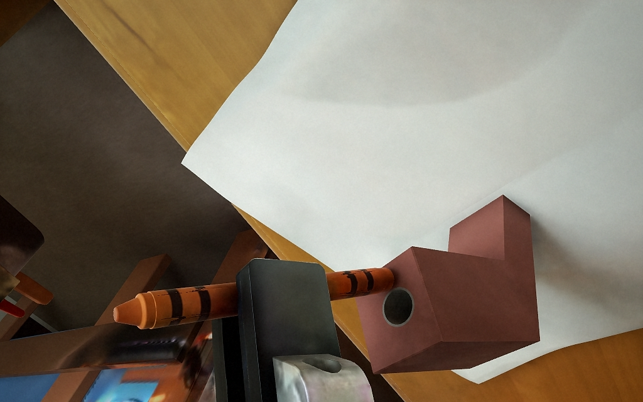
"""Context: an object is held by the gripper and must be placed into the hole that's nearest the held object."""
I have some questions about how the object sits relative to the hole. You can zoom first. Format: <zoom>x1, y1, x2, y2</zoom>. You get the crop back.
<zoom>290, 220, 450, 380</zoom>
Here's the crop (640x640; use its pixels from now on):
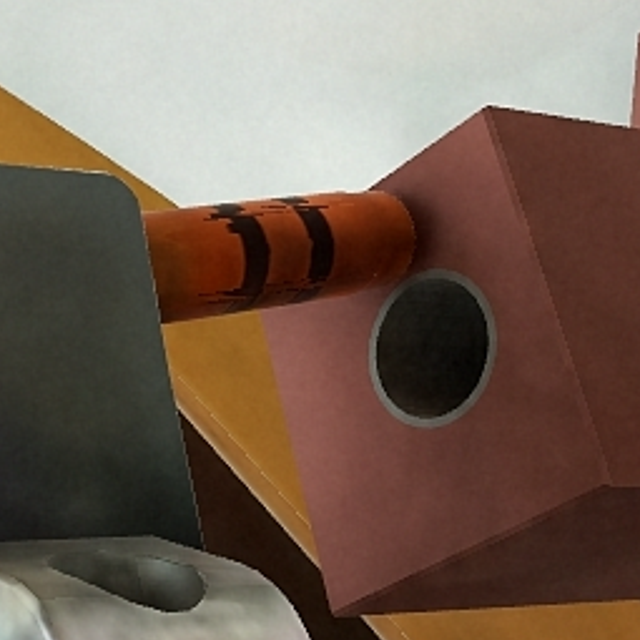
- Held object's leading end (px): (377, 238)
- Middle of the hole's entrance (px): (430, 347)
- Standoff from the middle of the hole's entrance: 1 mm
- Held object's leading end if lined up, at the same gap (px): (419, 347)
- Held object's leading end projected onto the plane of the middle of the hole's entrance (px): (388, 239)

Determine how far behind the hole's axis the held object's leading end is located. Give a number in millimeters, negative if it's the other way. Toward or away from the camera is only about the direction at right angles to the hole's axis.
5

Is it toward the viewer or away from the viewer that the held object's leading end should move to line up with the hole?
Toward

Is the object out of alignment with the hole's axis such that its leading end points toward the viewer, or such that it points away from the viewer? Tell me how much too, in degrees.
3.5° away

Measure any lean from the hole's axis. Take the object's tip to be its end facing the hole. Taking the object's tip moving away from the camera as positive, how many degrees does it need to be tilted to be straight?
-3.5°

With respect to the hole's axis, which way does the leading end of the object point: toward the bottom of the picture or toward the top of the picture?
Up
